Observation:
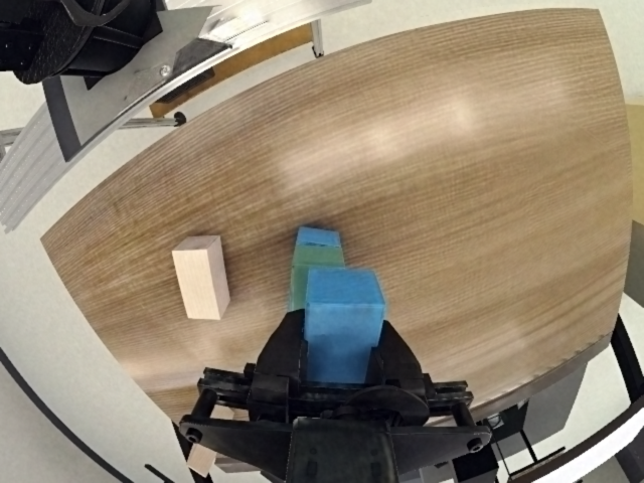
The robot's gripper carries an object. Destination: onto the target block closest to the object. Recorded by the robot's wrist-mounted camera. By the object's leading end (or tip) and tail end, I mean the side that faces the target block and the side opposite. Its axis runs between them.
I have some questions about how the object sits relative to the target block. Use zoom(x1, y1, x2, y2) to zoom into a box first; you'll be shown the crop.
zoom(230, 160, 460, 390)
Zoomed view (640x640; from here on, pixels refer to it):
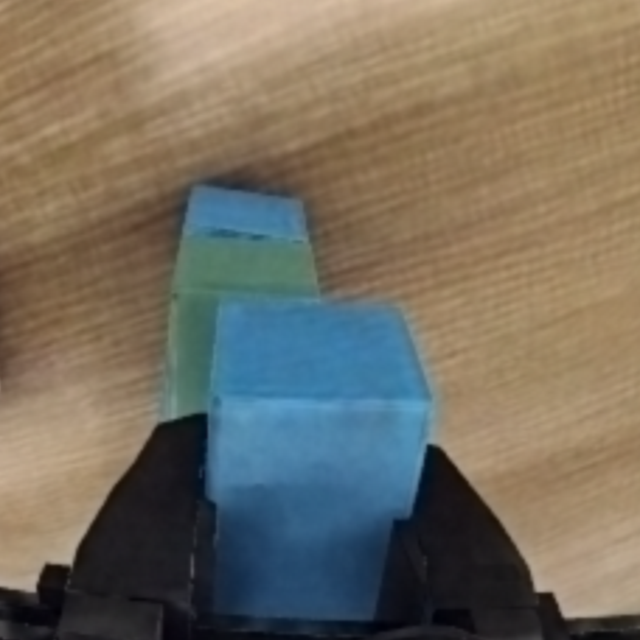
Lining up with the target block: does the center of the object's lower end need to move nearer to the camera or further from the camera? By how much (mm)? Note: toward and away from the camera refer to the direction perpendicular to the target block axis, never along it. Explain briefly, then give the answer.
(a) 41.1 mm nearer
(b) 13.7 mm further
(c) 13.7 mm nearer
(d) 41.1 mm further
Leading end at (295, 455), target block at (236, 421)
Gap along the axis ≈ 29.5 mm
Pushed straight on, it lands at (292, 368)
Its miss has a component of 54.0 px nearer to the camera
Scale that way ≈ 3.93 px/mm
Offset = 54.0 / 3.93 = 13.7 mm
=> b
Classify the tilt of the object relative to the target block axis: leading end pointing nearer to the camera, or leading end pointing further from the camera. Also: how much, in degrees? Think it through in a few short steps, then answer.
If it were straight, the object would be seen about 37° from end-on
It's seen about 37° from end-on
Its tail end leans 37 - 37 = 0°
=> 0°
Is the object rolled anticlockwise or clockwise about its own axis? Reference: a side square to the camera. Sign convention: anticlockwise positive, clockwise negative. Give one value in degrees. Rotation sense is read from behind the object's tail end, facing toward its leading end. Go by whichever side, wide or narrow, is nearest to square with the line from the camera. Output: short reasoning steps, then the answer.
Across its leading end, its midline runs from (211, 449) to (377, 459)
Square to the camera, that would run from (211, 456) to (378, 452)
So it's rolled about 6° clockwise
=> -6
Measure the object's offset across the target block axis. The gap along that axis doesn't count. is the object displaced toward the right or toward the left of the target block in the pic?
toward the right
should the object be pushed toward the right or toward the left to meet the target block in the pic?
toward the left
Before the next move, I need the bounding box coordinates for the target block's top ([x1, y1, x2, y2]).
[164, 288, 322, 530]
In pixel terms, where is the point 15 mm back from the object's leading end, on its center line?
(296, 510)
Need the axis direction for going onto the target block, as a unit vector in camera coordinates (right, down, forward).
[0.02, -0.37, 0.93]
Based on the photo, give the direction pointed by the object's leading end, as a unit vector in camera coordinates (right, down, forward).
[0.03, -0.36, 0.93]
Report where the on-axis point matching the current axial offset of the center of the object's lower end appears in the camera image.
(229, 511)
